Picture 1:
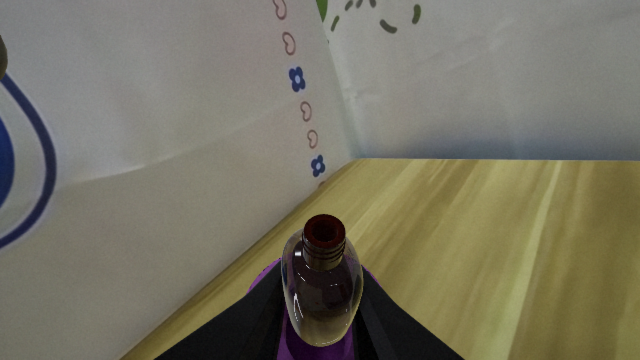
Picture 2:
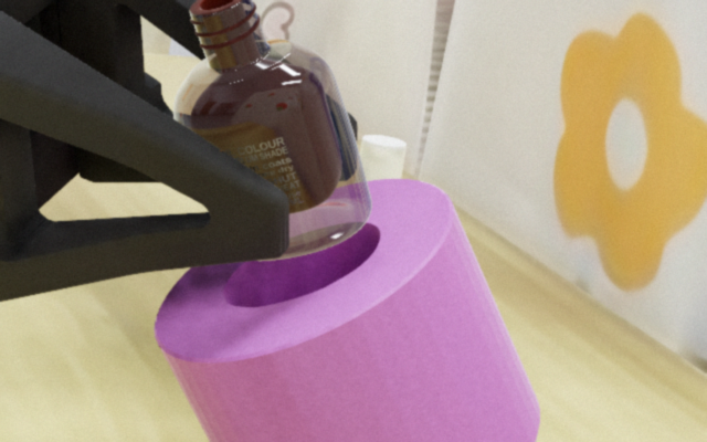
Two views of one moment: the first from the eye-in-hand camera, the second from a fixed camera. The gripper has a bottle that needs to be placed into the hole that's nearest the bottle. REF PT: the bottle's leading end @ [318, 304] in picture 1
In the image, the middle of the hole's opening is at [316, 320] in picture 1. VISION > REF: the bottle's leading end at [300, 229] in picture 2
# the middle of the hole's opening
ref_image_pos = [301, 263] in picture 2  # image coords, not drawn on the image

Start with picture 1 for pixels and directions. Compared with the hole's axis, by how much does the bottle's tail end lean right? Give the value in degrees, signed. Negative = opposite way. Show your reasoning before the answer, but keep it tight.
Leading end at [318, 304]
50 mm back along its center line: [324, 234]
If it were straight, that would be at [325, 252]
The difference has a component of 0.5 px left
At about 3.52 px/mm, that's 0.5 / 3.52 = 0.1 mm
Its tail end leans asin(0.1 / 50) = 0° that way
Final answer: 0
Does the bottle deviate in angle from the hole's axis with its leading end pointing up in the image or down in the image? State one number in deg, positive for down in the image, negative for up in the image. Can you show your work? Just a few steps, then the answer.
Leading end at [318, 304]
50 mm back along its center line: [324, 234]
If it were straight, that would be at [325, 252]
The difference has a component of 18.1 px up in the image
At about 3.23 px/mm, that's 18.1 / 3.23 = 5.6 mm
Its tail end leans asin(5.6 / 50) = 6° that way, so its leading end points down in the image
Final answer: +6
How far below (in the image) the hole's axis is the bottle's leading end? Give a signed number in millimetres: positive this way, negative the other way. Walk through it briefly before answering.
Leading end at [318, 304], hole at [316, 320]
Gap along the axis ≈ 8.3 mm
Pushed straight in, it lands at [317, 310]
Its miss has a component of 10.5 px up in the image
Scale that way ≈ 2.49 px/mm
Offset = 10.5 / 2.49 = 4.2 mm
Final answer: -4.2
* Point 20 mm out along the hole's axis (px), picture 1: [318, 307]
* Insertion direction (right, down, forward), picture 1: [-0.04, 0.64, 0.77]
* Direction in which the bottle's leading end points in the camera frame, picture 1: [-0.04, 0.72, 0.69]
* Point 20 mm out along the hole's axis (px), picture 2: [262, 182]
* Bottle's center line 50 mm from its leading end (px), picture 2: [222, 11]
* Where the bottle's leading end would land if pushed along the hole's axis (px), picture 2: [316, 262]
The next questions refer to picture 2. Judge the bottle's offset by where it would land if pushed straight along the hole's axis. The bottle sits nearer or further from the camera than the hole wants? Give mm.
Nearer, 2.9 mm.
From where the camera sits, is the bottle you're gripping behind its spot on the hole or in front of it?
In front
